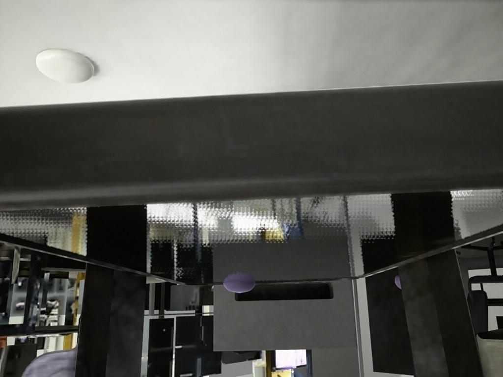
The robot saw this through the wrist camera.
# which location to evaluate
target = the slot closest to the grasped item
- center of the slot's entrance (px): (283, 291)
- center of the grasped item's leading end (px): (270, 270)
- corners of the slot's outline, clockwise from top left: (234, 283), (332, 281), (333, 298), (234, 301)
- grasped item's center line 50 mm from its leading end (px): (269, 255)
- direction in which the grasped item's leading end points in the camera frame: [0.05, 0.27, 0.96]

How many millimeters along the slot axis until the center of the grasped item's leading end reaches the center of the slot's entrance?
Hard to tell from nearly end-on: about 133 to 165 mm. A look from the side would settle it.
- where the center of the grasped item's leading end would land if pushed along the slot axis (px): (275, 286)

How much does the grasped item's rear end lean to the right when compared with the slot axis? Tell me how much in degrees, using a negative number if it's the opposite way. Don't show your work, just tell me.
1

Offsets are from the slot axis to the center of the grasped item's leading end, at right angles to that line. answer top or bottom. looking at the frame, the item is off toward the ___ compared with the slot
top

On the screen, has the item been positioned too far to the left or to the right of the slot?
It has been positioned too far to the left.

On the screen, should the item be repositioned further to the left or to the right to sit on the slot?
It should be repositioned further to the right.
